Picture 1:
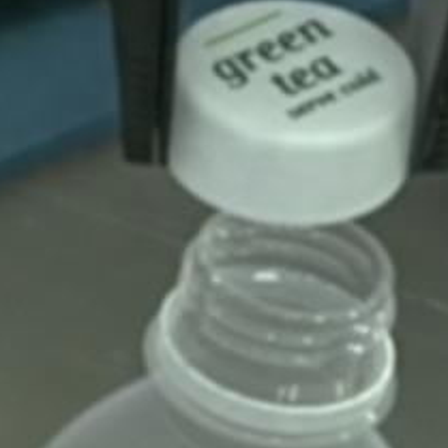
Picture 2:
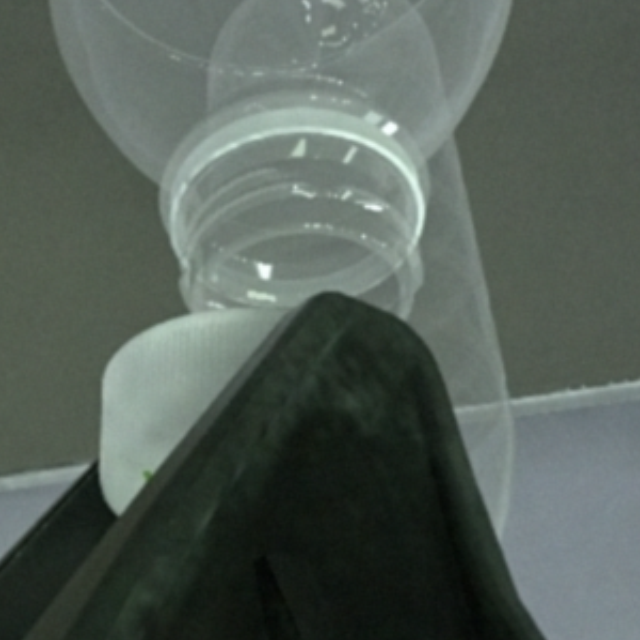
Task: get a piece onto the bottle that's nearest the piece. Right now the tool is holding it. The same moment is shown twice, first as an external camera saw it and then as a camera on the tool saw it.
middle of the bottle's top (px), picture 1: [296, 258]
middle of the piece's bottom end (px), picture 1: [284, 149]
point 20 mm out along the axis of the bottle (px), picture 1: [328, 124]
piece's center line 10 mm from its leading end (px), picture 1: [292, 83]
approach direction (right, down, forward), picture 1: [-0.18, 0.74, 0.64]
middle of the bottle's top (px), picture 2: [300, 303]
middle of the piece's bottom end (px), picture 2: [247, 390]
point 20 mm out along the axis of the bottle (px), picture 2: [311, 452]
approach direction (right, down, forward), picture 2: [0.05, -0.74, 0.67]
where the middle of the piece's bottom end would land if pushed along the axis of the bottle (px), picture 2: [244, 303]
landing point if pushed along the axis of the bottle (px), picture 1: [265, 230]

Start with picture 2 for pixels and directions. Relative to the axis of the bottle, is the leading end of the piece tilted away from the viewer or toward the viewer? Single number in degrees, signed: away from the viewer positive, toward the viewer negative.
-6.0

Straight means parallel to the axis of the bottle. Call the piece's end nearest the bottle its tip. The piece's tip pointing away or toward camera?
toward

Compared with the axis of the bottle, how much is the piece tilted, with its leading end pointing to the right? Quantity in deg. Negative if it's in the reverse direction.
1.0

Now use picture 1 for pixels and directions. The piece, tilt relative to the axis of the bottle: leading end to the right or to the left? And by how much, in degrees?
right, 4.7°

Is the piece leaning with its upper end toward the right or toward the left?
Its upper end is leaning toward the left.
